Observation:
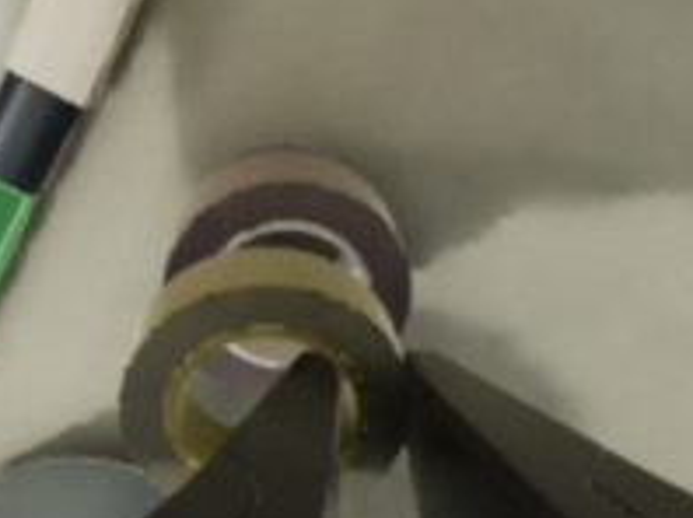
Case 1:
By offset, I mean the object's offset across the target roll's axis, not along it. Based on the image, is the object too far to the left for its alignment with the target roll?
Yes
